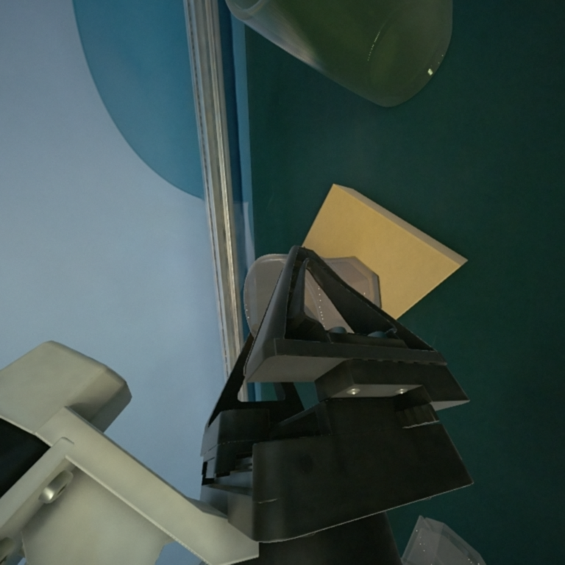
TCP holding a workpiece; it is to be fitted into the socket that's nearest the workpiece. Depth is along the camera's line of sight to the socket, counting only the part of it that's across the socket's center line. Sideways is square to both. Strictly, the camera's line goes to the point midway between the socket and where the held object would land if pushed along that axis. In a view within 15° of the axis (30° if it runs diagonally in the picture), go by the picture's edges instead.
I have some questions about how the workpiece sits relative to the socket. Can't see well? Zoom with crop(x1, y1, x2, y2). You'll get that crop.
crop(270, 190, 410, 330)
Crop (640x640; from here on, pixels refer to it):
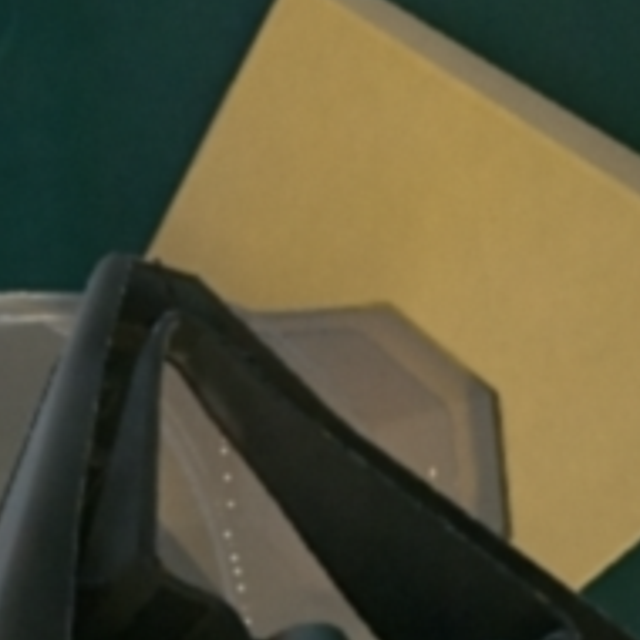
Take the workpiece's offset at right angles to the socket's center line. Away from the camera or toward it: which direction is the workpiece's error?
Toward the camera.
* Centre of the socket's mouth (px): [343, 463]
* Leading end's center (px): [350, 457]
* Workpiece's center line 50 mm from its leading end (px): [197, 512]
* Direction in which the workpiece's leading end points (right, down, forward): [0.76, -0.17, 0.63]
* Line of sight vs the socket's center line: 33.6°
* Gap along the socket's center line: 3 mm
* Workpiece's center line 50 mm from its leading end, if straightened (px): [200, 514]
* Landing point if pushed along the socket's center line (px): [356, 455]
